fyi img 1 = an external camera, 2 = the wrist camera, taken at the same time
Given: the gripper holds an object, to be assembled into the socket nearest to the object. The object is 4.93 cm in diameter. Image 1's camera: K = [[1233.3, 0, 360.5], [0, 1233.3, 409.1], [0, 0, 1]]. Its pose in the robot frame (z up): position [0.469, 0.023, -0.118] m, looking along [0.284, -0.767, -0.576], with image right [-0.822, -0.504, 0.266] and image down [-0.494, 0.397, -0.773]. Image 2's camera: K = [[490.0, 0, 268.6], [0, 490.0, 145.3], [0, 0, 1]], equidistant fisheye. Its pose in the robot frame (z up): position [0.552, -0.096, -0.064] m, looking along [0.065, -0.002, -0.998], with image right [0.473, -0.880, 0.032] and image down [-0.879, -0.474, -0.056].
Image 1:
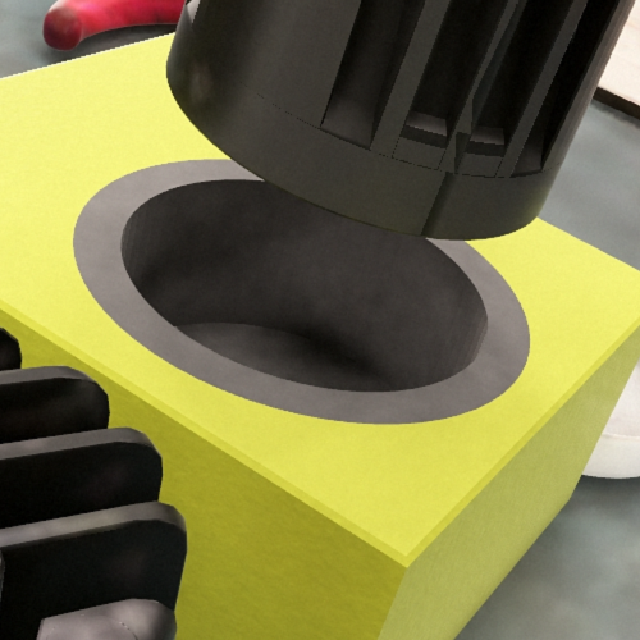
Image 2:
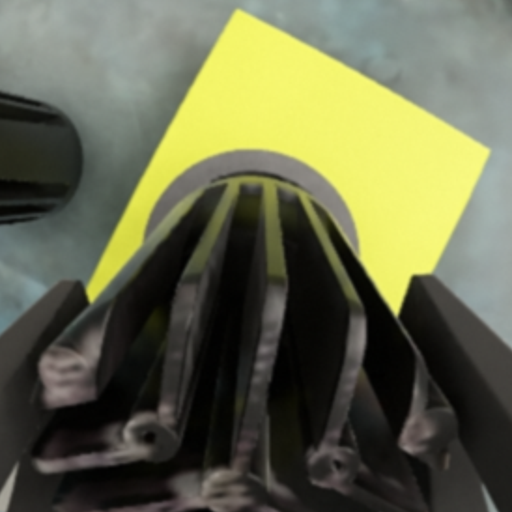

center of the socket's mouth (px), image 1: (309, 275)
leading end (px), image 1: (360, 125)
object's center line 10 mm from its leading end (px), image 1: (388, 52)
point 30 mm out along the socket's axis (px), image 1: (370, 66)
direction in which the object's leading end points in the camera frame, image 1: [-0.33, 0.74, 0.58]
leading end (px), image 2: (250, 279)
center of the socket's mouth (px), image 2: (250, 259)
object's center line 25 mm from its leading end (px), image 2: (247, 316)
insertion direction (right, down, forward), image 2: [-0.03, 0.06, 1.00]
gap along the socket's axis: 22 mm
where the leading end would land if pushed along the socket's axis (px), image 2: (250, 262)
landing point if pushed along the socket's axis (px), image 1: (316, 277)
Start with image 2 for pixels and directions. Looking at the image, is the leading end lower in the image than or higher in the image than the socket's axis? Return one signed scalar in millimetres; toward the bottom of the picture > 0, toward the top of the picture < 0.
1
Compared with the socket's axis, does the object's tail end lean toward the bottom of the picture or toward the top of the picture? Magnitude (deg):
4° down
